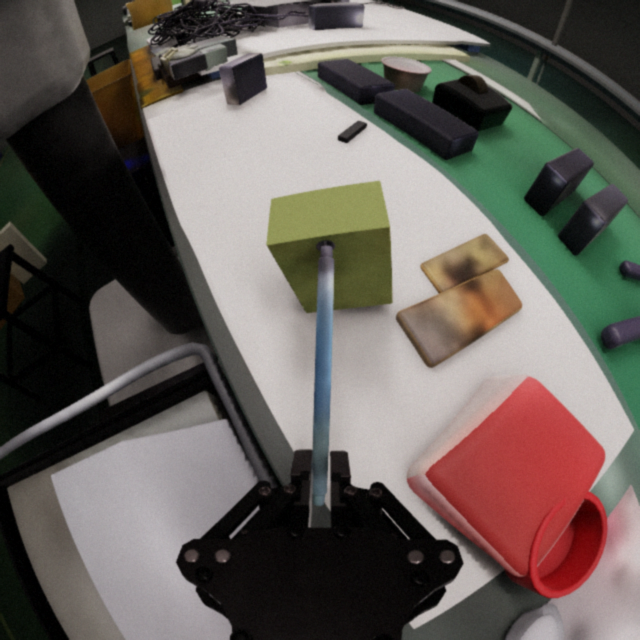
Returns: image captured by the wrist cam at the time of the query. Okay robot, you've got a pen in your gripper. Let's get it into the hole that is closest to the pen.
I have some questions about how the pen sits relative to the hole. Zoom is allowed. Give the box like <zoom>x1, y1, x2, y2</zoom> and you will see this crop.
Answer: <zoom>280, 220, 380, 320</zoom>
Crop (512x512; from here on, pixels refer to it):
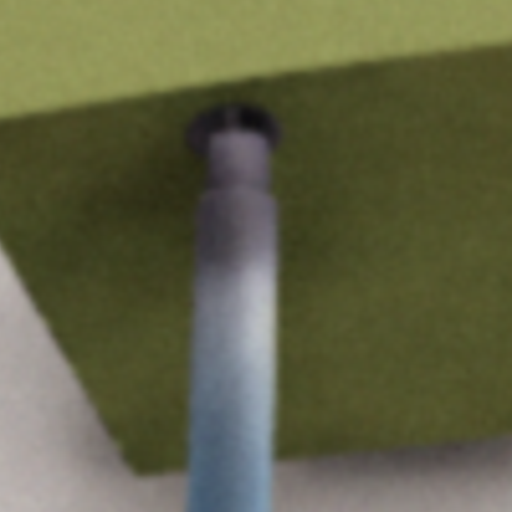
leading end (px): (239,140)
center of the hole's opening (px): (234,135)
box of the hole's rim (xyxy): [190, 107, 276, 161]
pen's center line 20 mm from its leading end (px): (233,336)
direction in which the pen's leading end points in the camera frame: [0.03, -0.99, 0.10]
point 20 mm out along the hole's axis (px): (240,300)
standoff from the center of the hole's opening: 2.9 mm
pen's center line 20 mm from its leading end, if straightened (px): (245,309)
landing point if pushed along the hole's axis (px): (238,118)

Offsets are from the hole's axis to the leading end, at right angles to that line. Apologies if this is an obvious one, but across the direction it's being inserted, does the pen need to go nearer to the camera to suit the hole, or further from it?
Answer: further

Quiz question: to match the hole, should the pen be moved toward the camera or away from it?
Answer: Away from it

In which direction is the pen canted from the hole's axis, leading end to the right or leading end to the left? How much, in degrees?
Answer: 4° right

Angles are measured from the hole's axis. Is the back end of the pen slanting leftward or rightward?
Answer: It slants leftward.

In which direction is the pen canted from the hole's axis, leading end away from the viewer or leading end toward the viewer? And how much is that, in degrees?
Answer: 19° toward

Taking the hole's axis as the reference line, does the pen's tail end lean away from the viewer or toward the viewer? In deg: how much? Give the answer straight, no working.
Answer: 19° away
